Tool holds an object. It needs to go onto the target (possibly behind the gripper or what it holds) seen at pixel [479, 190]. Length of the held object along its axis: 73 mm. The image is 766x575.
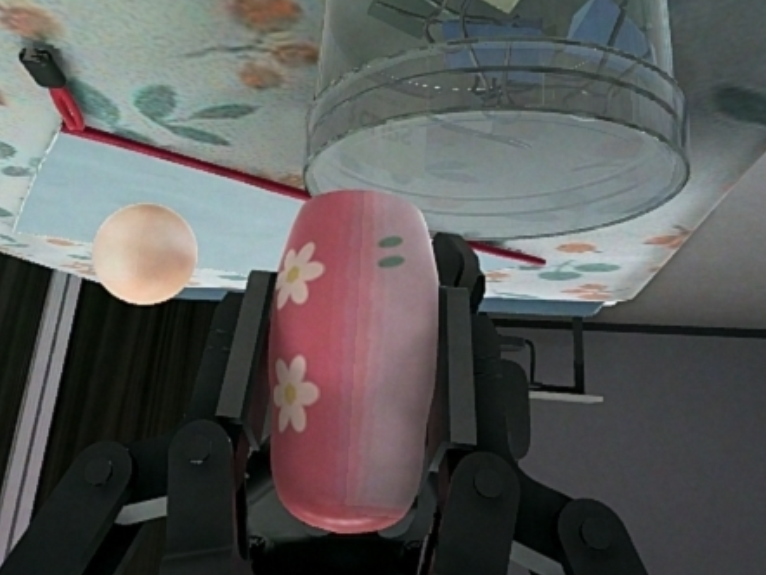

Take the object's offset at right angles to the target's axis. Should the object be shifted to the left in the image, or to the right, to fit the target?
It should be shifted to the right.
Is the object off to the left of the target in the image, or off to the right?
It's off to the left.
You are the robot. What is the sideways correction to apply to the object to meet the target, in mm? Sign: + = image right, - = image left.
+30 mm
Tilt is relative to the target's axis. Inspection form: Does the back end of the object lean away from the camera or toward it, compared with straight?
The back end leans 9° toward the camera.
